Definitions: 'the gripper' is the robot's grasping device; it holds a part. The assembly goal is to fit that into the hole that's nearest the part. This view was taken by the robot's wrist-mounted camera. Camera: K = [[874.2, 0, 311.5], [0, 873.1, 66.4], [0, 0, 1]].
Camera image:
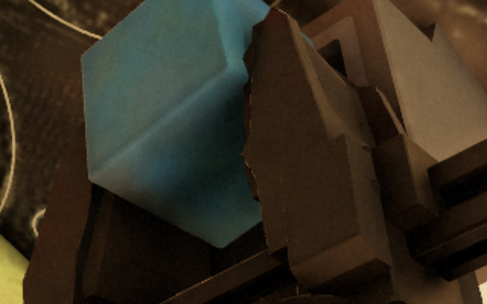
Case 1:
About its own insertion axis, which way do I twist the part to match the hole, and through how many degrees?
Clockwise, through 8 degrees.

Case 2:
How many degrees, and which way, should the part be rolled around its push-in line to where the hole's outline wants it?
8° clockwise.

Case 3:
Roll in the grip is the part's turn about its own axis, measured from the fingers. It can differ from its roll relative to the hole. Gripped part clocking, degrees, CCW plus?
+9°
